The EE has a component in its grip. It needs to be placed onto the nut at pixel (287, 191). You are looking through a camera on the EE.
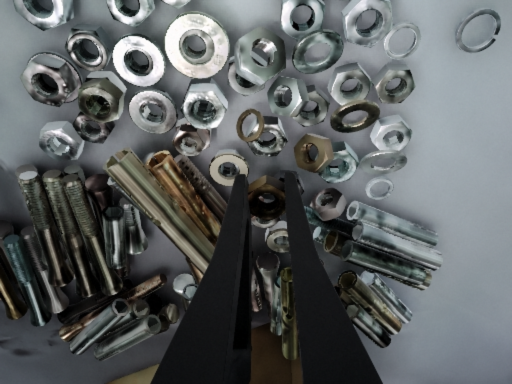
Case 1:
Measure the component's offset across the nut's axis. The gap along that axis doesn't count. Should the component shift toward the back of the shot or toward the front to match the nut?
Toward the back

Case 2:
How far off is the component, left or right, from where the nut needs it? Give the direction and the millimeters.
7.9 mm left

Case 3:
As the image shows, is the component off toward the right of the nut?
No

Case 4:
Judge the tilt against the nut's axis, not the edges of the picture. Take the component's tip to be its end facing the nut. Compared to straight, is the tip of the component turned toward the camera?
No
